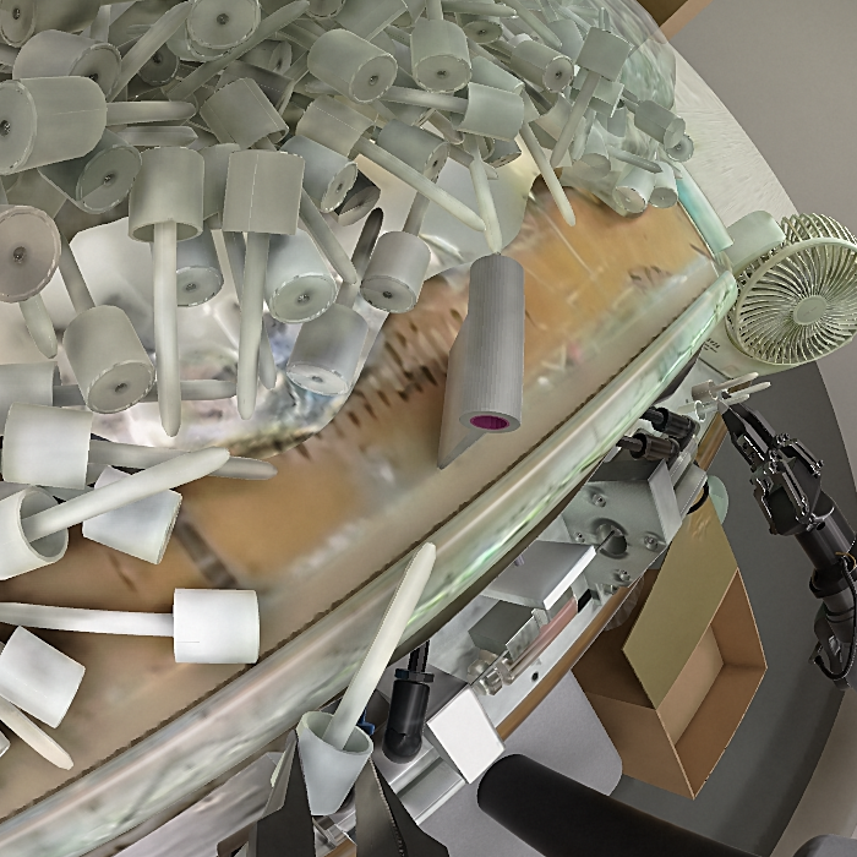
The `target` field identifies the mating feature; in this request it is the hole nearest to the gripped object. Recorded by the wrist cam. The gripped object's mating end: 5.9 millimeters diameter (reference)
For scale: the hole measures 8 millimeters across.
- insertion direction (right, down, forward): [0.16, -0.96, 0.23]
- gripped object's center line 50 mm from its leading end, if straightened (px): (397, 747)
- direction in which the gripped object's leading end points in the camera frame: [0.42, -0.91, 0.08]
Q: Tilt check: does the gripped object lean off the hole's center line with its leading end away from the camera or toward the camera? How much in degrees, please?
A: toward, 5 degrees
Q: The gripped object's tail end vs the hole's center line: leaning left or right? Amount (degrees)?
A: left, 17 degrees
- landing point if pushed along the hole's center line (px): (445, 429)
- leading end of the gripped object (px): (431, 542)
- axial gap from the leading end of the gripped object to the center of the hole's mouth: 27.9 mm
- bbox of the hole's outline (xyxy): [472, 416, 506, 428]
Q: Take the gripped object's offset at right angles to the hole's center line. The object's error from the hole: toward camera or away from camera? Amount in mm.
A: Away from camera, 8.3 mm.
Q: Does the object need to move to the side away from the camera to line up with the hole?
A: No
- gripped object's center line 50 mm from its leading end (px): (343, 723)
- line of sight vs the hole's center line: 70 degrees
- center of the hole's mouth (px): (489, 422)
